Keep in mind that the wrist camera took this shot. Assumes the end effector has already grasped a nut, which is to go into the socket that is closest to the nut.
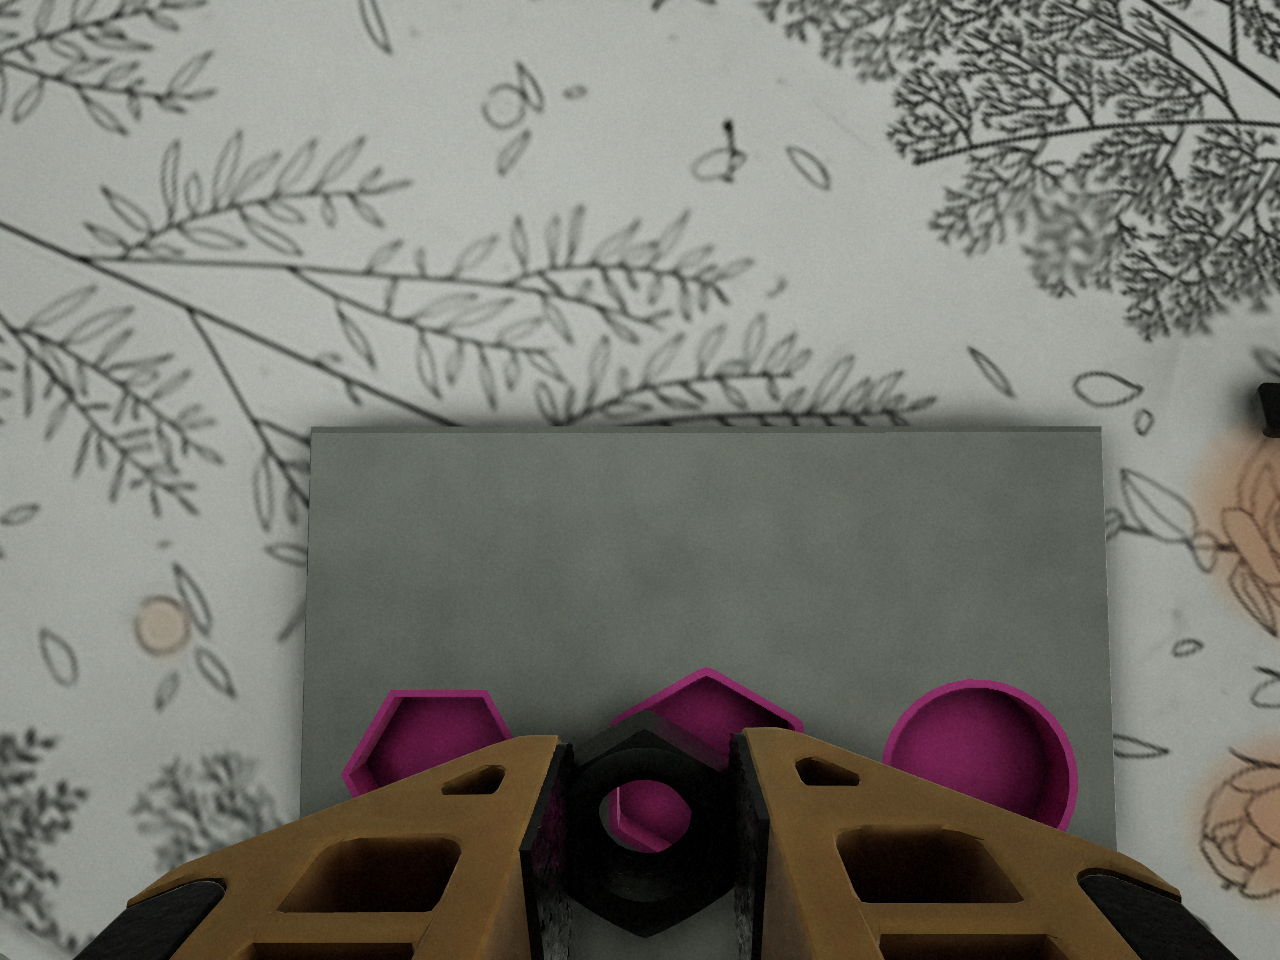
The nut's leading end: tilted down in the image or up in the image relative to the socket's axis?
up
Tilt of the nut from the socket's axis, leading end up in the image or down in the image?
up
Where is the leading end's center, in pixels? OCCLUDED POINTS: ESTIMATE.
[645, 801]
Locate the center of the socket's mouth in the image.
[706, 776]
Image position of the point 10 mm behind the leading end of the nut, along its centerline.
[644, 834]
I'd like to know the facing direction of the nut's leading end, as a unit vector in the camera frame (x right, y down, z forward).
[0.02, 0.03, 1.00]
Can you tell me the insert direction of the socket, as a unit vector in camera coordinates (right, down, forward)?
[0.02, 0.08, 1.00]
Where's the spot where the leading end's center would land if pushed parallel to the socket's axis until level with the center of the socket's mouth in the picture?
[646, 778]
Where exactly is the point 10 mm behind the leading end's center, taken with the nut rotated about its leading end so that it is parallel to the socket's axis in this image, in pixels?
[644, 829]
